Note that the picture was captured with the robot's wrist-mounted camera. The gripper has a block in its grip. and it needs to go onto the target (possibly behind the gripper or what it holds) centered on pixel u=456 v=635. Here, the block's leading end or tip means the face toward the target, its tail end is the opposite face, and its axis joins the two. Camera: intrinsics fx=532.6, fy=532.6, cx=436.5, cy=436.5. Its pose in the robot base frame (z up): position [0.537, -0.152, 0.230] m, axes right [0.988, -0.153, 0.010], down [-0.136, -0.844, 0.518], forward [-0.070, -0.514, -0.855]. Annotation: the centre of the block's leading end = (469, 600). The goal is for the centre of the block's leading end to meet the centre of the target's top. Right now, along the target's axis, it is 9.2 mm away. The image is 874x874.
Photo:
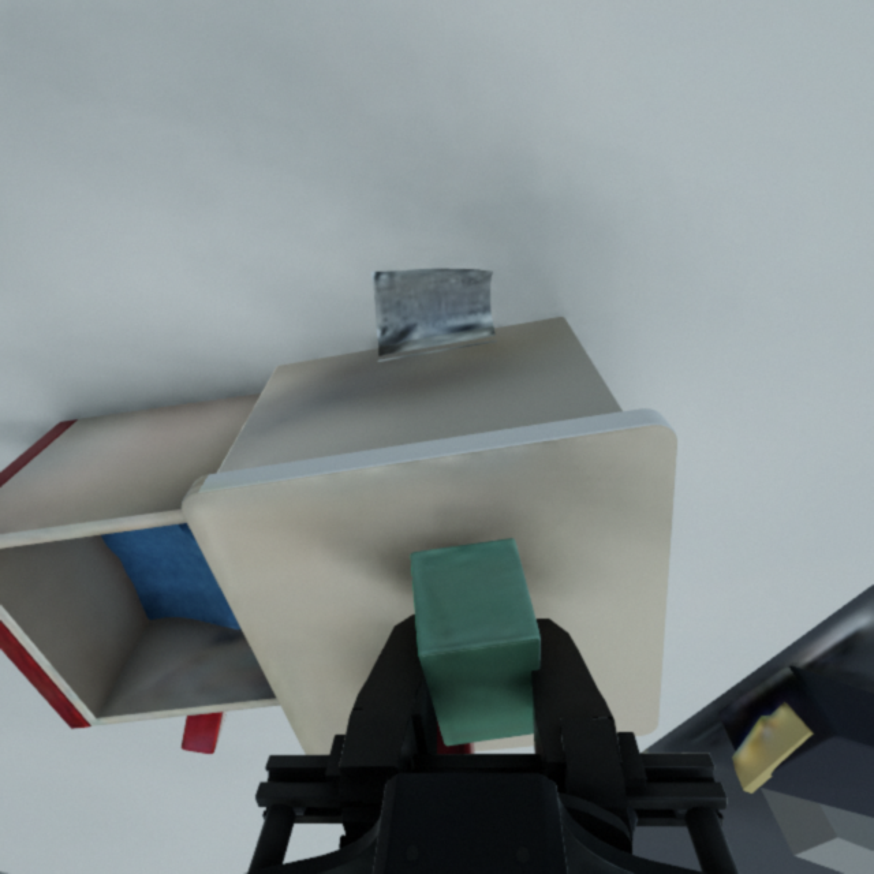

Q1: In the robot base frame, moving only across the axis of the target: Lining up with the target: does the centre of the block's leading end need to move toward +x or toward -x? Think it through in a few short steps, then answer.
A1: Move to the right ≈ -5.0 mm, along [1.00, -0.08, 0.00]
Move further from the camera ≈ 27.7 mm, along [-0.08, -1.00, 0.00]
x: -5.0 × 1.0 + 27.7 × -0.08 = -7.2 mm
Answer: -x
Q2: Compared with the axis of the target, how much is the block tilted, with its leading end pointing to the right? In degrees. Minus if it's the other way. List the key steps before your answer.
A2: Leading end at (469, 600)
30 mm back along its center line: (484, 698)
If it were straight, that would be at (476, 689)
The difference has a component of 7.6 px to the right
At about 3.74 px/mm, that's 7.6 / 3.74 = 2.0 mm
Its tail end leans asin(2.0 / 30) = 4° that way, so its leading end points to the left
Answer: -4
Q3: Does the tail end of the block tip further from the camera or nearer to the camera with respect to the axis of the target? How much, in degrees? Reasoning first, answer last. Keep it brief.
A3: Leading end at (469, 600)
30 mm back along its center line: (484, 698)
If it were straight, that would be at (476, 689)
The difference has a component of 11.4 px further from the camera
At about 2.25 px/mm, that's 11.4 / 2.25 = 5.1 mm
Its tail end leans asin(5.1 / 30) = 10° that way, so its leading end points nearer to the camera
Answer: 10° further
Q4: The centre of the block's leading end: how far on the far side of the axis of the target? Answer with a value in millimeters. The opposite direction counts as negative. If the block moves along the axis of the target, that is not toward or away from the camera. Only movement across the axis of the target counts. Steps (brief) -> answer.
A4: Leading end at (469, 600), target at (456, 635)
Gap along the axis ≈ 9.2 mm
Pushed straight on, it lands at (468, 578)
Its miss has a component of 55.8 px nearer to the camera
Scale that way ≈ 2.01 px/mm
Offset = 55.8 / 2.01 = 27.8 mm
Answer: -27.8
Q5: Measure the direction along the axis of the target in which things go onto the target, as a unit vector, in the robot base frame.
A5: [0.00, 0.00, -1.00]
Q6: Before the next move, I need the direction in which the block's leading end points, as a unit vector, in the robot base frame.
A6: [-0.05, 0.17, -0.98]
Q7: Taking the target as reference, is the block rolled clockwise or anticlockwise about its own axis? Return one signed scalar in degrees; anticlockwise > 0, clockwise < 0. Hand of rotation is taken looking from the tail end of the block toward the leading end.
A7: -2
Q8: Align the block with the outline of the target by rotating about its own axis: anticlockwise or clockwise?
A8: anticlockwise
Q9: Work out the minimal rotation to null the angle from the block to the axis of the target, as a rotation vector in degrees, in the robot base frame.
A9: [-10, -3, 0]
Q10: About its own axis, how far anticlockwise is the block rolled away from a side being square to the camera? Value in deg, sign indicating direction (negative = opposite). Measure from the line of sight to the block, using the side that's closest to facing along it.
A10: -1
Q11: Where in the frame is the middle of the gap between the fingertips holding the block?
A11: (480, 645)
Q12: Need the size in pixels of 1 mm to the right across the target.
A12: 2.8
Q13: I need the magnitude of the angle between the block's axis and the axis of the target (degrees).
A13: 10
